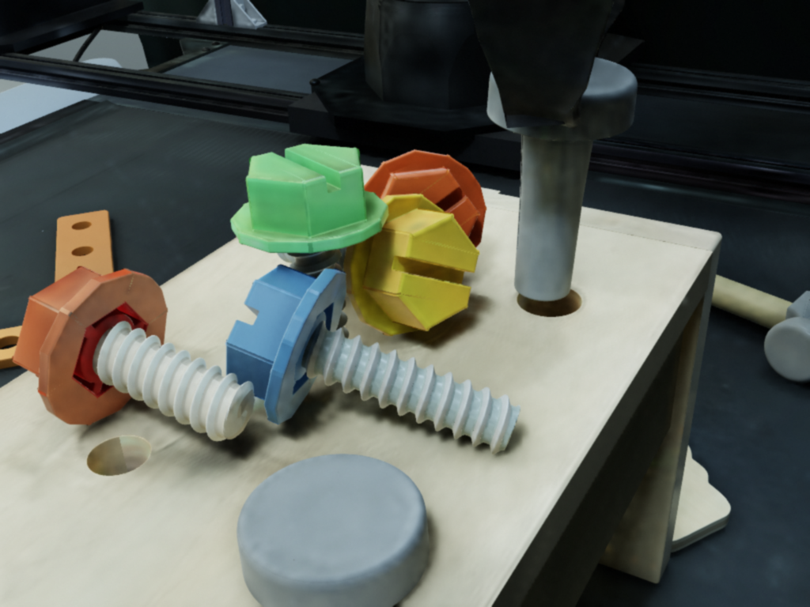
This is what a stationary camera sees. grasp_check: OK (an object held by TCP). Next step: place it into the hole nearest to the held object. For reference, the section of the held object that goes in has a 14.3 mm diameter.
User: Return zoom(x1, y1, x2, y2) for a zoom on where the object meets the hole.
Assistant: zoom(370, 80, 640, 350)
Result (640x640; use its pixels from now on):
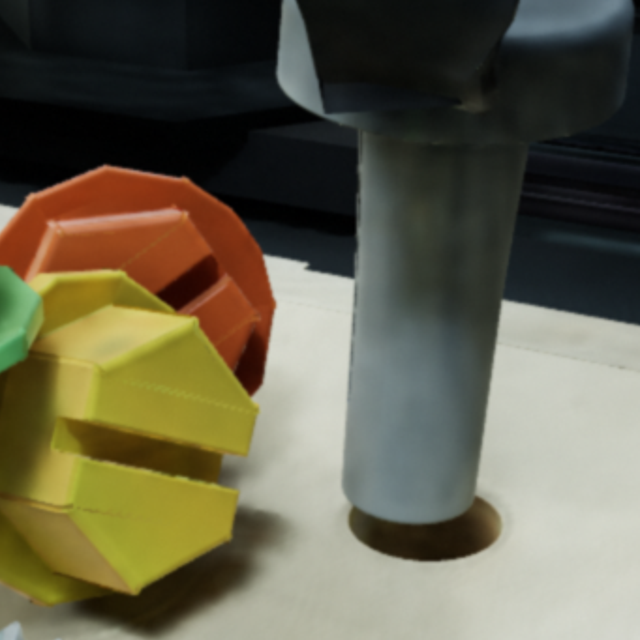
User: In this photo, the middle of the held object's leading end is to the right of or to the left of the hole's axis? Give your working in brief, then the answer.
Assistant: Lower end at [407, 491], hole at [424, 521]
Gap along the axis ≈ 3.4 mm
Pushed straight in, it lands at [406, 519]
Its miss has a component of 18.4 px to the left
Scale that way ≈ 9.5 px/mm
Offset = 18.4 / 9.5 = 1.9 mm
Answer: left
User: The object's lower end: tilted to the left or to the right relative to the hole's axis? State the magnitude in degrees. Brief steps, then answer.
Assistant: Lower end at [407, 491]
30 mm back along its center line: [434, 230]
If it were straight, that would be at [418, 228]
The difference has a component of 15.6 px to the right
At about 10.24 px/mm, that's 15.6 / 10.24 = 1.5 mm
Its top leans asin(1.5 / 30) = 3° that way, so its lower end points to the left
Answer: left, 3°
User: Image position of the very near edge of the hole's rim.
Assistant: [423, 561]
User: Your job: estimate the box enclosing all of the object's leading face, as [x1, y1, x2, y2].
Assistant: [340, 459, 474, 526]
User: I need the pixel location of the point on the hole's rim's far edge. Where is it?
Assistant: [426, 484]
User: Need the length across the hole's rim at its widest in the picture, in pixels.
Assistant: 153 px
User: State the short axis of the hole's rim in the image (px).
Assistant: 77 px
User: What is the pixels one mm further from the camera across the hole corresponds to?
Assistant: 4.7
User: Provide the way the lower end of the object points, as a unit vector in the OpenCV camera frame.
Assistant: [-0.01, 0.85, 0.52]
